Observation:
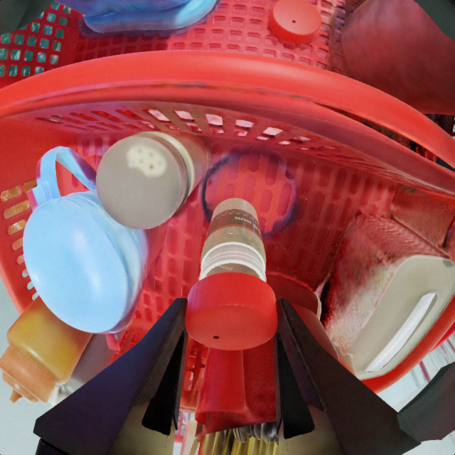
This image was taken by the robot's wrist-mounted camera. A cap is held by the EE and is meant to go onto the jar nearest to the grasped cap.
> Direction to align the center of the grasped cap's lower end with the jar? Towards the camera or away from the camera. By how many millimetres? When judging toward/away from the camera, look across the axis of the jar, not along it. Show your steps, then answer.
Leading end at (231, 302), jar at (232, 288)
Gap along the axis ≈ 8.4 mm
Pushed straight on, it lands at (232, 291)
Its miss has a component of 3.4 px away from the camera
Scale that way ≈ 1.46 px/mm
Offset = 3.4 / 1.46 = 2.3 mm
=> Towards, 2.3 mm
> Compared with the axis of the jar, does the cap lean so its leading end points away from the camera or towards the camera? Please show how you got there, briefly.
Leading end at (231, 302)
10 mm back along its center line: (231, 319)
If it were straight, that would be at (231, 317)
The difference has a component of 2.2 px away from the camera
At about 1.44 px/mm, that's 2.2 / 1.44 = 1.5 mm
Its rear end leans asin(1.5 / 10) = 9° that way, so its leading end points towards the camera
=> Towards
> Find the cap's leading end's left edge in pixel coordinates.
(188, 300)
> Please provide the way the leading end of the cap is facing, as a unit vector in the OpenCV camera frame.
[0.03, -0.54, 0.84]
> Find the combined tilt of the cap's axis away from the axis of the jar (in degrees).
9°
